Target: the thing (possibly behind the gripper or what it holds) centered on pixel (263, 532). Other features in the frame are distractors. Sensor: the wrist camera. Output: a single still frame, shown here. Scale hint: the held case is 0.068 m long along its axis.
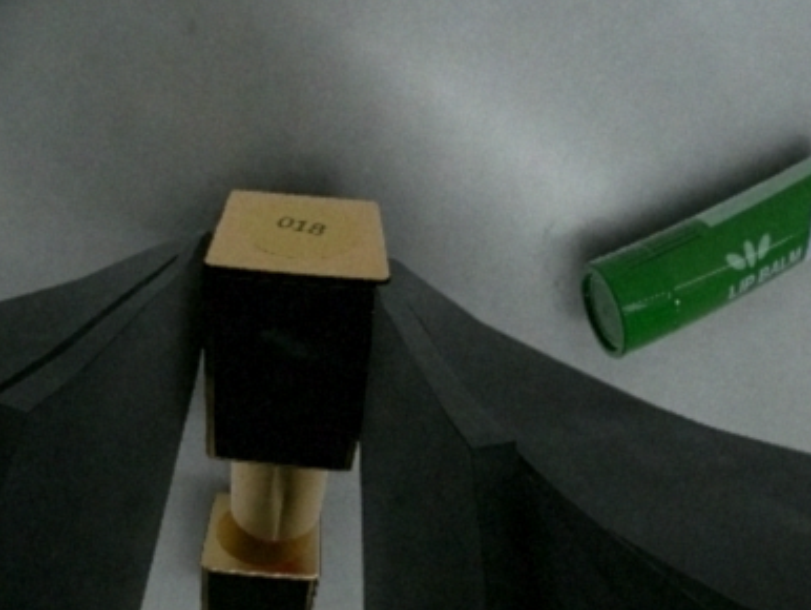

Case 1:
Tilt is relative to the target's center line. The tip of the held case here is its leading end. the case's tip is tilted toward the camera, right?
no
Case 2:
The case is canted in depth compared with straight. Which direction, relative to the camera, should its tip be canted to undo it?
Toward the camera
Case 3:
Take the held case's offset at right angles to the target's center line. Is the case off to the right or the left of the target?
It's off to the right.
